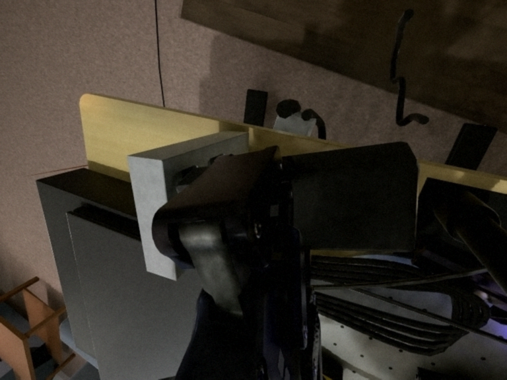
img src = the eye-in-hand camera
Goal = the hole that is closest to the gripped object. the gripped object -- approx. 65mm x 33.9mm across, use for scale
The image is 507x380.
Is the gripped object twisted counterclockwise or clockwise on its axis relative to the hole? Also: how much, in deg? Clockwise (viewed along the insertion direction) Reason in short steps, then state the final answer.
Across its leading end, its midline runs from (183, 176) to (209, 234)
Matched to the hole, that would run from (188, 173) to (206, 239)
So it's rolled about 12° counterclockwise
Final answer: 12 degrees counterclockwise
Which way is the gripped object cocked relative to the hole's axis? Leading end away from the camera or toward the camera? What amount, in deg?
5 degrees away
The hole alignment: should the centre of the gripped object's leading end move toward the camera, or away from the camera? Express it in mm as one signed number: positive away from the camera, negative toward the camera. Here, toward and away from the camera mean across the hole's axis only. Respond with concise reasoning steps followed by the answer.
Leading end at (197, 207), hole at (189, 205)
Gap along the axis ≈ 12.3 mm
Pushed straight in, it lands at (185, 205)
Its miss has a component of 3.1 px toward the camera
Scale that way ≈ 0.65 px/mm
Offset = 3.1 / 0.65 = 4.8 mm
Final answer: 4.8
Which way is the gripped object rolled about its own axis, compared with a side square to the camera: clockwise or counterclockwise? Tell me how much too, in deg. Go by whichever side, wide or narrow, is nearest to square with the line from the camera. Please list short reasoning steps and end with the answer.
Across its leading end, its midline runs from (183, 176) to (209, 234)
Square to the camera, that would run from (196, 172) to (198, 243)
So it's rolled about 33° counterclockwise
Final answer: 33 degrees counterclockwise
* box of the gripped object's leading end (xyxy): [172, 168, 216, 246]
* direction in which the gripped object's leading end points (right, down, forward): [-0.92, 0.07, 0.40]
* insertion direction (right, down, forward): [-0.93, -0.15, 0.34]
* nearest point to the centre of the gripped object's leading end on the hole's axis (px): (200, 207)
